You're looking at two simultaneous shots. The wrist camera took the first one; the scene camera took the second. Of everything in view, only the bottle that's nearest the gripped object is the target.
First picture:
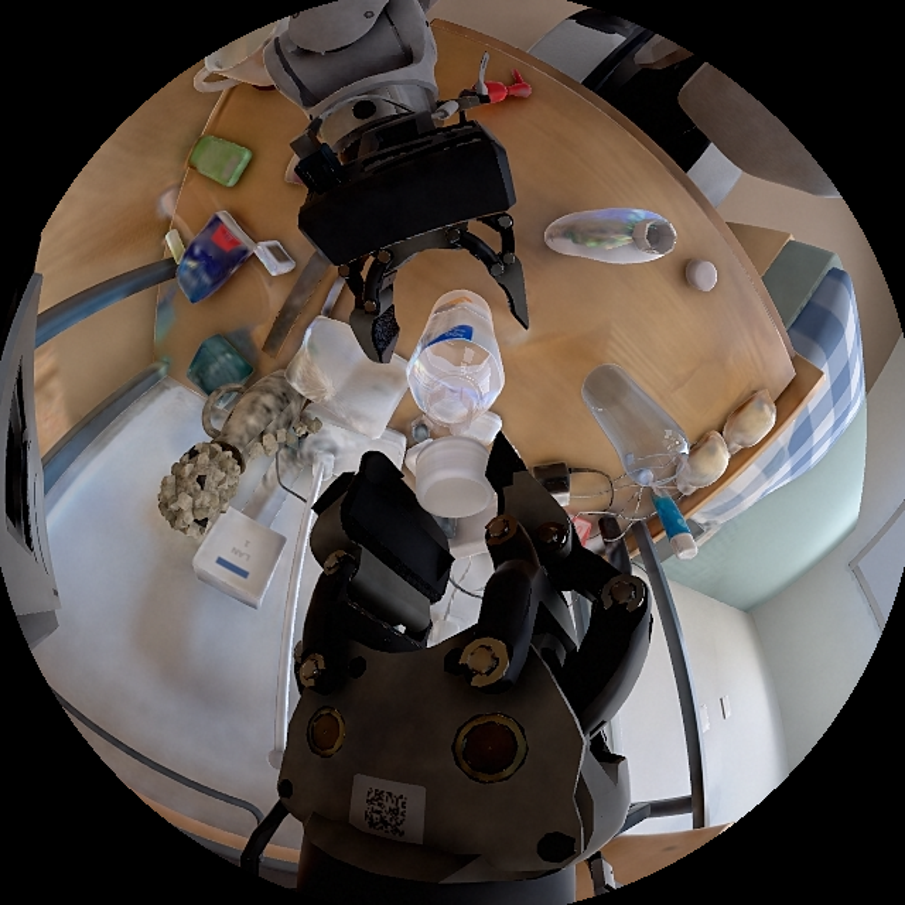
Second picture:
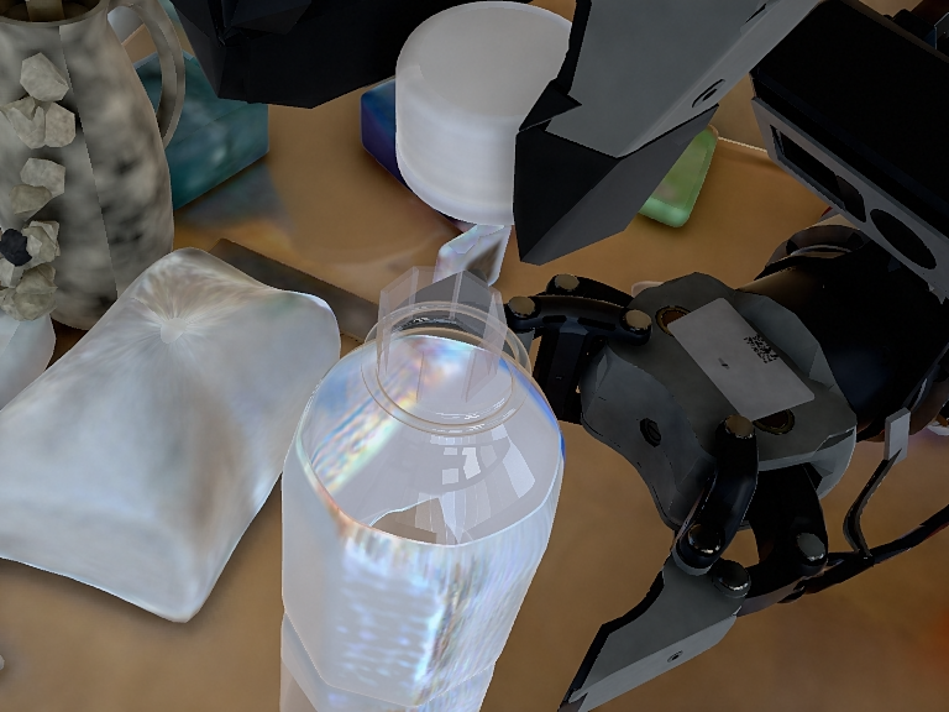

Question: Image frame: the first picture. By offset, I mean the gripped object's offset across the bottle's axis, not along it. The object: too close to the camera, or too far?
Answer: Too close
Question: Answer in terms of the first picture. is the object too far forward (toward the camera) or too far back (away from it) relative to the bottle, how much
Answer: too far forward, 2.5 mm
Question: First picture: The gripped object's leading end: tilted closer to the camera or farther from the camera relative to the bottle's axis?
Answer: Closer
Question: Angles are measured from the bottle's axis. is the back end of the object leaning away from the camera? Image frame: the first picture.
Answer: yes
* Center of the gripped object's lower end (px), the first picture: (453, 462)
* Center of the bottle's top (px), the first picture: (448, 417)
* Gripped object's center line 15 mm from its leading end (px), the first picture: (455, 493)
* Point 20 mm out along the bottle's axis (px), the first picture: (446, 440)
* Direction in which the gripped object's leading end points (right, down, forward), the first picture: [-0.05, -0.71, 0.70]
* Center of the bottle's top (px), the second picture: (443, 309)
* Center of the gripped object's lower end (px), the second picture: (494, 153)
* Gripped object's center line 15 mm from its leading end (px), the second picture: (500, 73)
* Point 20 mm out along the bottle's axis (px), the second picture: (457, 226)
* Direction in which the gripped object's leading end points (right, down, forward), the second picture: [-0.04, 0.56, 0.83]
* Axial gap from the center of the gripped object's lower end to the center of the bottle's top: 38.1 mm
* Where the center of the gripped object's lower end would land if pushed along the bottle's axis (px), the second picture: (461, 324)
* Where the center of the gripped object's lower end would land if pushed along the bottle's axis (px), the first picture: (457, 414)
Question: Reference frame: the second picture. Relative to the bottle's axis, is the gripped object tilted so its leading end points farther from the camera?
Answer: Yes
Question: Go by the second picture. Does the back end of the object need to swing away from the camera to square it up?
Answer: Yes
